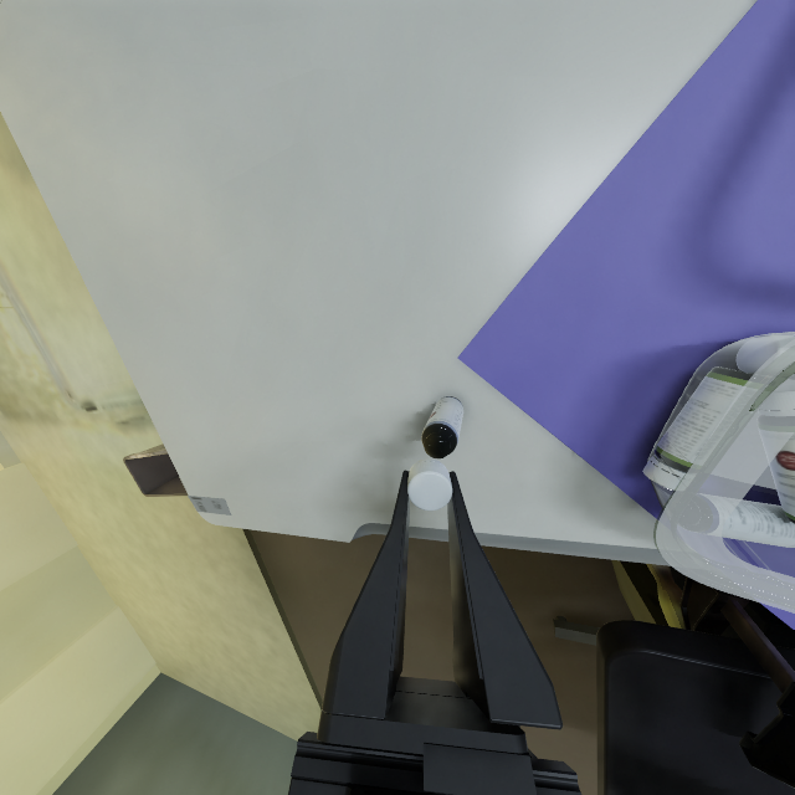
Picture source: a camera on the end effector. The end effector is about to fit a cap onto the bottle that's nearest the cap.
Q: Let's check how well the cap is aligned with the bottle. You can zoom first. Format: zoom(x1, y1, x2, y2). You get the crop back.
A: zoom(390, 400, 520, 530)
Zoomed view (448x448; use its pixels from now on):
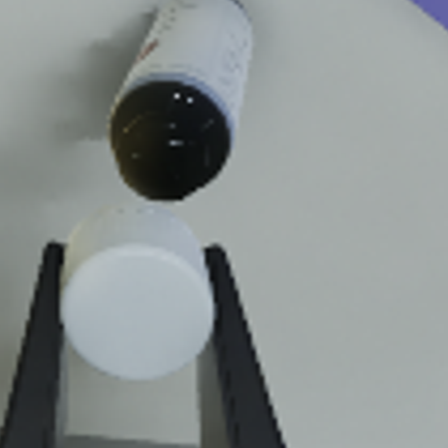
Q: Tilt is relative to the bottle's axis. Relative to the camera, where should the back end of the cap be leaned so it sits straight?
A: Away from the camera
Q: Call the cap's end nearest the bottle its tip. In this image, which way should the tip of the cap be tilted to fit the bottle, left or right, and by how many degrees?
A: Right, 12 degrees
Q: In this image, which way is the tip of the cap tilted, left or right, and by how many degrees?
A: Left, 12 degrees
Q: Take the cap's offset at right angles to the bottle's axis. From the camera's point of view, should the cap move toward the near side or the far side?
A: Toward the near side.
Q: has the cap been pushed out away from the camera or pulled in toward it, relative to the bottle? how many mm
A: pushed out away from the camera, 2.2 mm
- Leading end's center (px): [132, 263]
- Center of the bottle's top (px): [159, 163]
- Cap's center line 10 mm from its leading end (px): [135, 301]
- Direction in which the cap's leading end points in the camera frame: [0.08, -0.23, 0.97]
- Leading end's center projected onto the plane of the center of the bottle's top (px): [161, 175]
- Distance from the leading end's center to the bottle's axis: 0.24 cm
